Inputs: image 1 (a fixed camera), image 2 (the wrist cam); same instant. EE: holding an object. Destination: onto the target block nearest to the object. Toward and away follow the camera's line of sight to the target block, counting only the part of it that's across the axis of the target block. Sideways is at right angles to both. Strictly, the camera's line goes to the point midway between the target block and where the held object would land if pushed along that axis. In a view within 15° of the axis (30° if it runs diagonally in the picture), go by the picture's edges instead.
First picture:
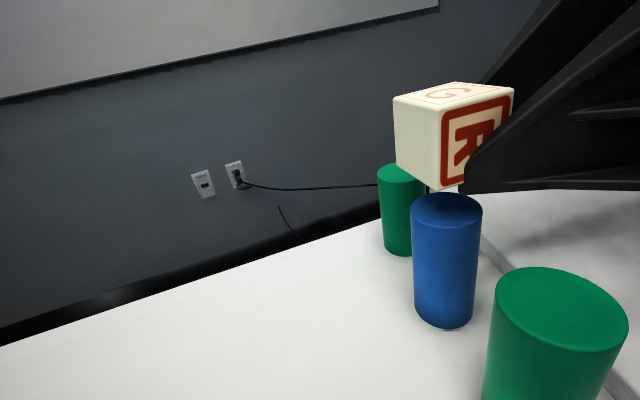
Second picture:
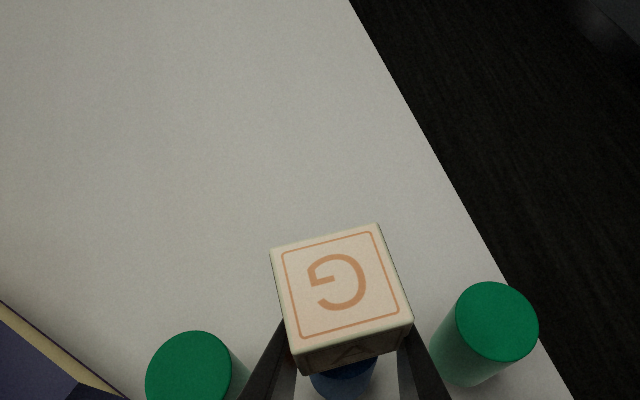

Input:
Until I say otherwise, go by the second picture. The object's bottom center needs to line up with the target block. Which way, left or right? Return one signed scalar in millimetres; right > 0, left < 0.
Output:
0.0

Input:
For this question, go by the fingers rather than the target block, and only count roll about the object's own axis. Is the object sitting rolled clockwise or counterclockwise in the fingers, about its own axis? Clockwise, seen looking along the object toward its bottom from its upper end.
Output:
counterclockwise
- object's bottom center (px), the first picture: (445, 168)
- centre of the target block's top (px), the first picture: (444, 207)
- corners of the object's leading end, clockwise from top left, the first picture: (395, 166), (451, 149), (505, 172), (436, 193)
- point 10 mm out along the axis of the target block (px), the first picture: (445, 186)
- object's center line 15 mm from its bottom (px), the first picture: (445, 132)
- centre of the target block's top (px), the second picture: (339, 333)
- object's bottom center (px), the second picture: (339, 316)
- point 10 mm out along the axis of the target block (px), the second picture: (339, 325)
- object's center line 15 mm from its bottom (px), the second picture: (340, 300)
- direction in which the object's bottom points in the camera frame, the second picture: [0.03, 0.53, 0.85]
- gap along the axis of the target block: 18.2 mm
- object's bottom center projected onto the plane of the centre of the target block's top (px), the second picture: (339, 332)
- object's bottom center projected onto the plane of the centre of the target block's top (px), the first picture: (444, 207)
